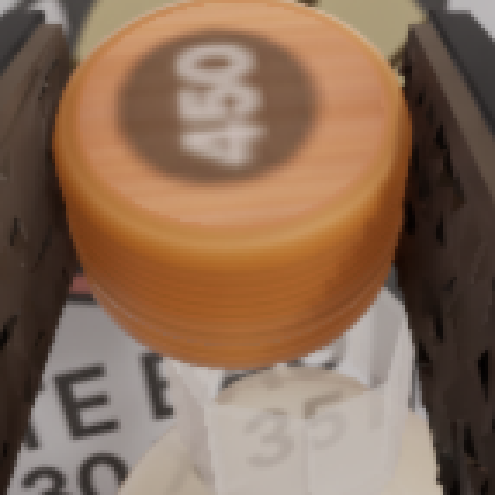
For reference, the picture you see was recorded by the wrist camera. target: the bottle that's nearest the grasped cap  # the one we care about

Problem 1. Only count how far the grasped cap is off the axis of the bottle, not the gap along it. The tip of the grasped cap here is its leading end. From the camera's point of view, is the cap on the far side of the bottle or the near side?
The far side

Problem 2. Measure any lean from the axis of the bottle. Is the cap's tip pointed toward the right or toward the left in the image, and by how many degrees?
Toward the left, 2°

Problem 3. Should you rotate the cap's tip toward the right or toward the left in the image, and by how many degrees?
Toward the right, 2°

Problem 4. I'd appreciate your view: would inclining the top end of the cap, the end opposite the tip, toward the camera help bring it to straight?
No

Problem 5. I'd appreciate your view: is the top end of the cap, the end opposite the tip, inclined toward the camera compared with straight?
Yes

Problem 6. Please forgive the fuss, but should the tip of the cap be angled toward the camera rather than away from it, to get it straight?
Yes

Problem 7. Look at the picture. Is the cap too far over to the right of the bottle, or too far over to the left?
left
